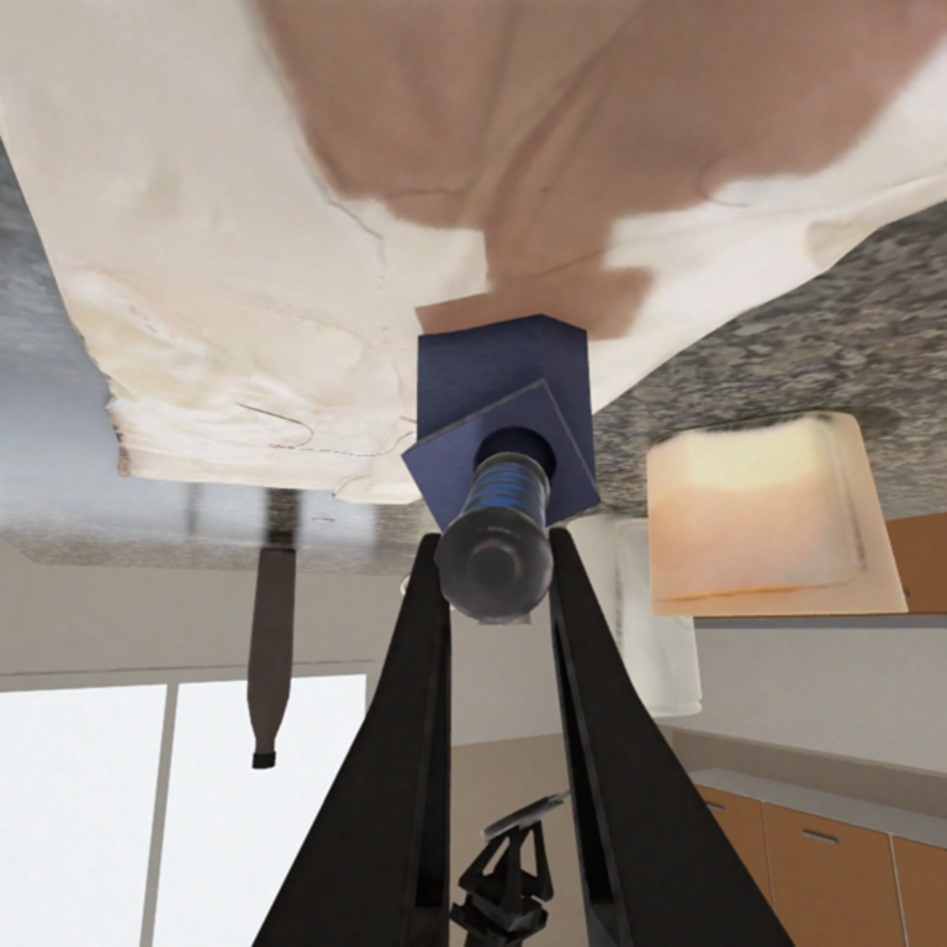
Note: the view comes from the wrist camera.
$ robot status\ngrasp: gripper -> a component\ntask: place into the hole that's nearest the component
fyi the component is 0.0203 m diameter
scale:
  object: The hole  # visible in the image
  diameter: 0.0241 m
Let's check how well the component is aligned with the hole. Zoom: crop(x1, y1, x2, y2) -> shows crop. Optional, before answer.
crop(380, 380, 610, 610)
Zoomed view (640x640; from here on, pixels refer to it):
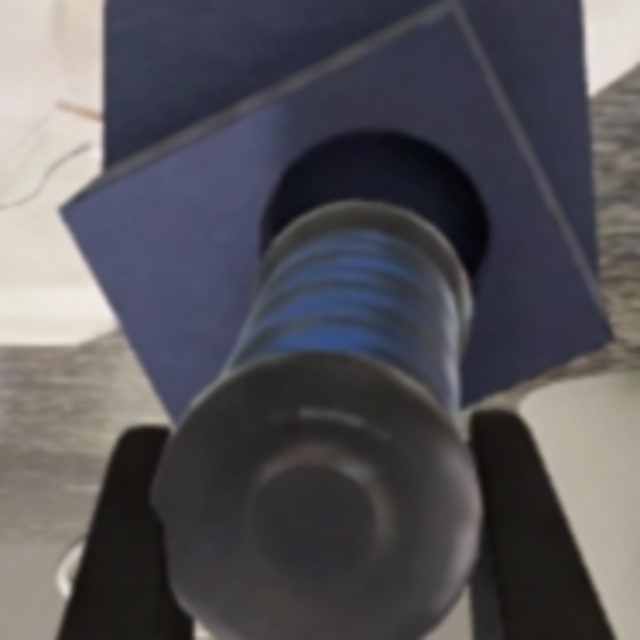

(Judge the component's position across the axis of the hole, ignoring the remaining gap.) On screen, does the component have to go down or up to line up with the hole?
Up

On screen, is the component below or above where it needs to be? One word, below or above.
below

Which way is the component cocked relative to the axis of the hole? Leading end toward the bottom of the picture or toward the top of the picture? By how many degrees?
1° down
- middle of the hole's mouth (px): (374, 244)
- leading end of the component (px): (361, 305)
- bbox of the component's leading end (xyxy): [254, 199, 470, 409]
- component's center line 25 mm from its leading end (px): (345, 377)
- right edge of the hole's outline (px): (492, 247)
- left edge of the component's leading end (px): (253, 302)
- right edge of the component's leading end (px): (470, 308)
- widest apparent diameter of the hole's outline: 234 px
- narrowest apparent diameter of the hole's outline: 227 px
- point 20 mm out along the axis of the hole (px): (361, 290)
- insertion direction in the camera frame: [0.12, -0.22, 0.97]
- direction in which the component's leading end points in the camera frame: [0.11, -0.20, 0.97]

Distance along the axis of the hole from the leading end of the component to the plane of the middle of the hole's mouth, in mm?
Hard to tell from nearly end-on: about 9 to 28 mm. A look from the side would settle it.
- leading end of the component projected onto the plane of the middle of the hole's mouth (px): (372, 264)
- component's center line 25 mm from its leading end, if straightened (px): (341, 383)
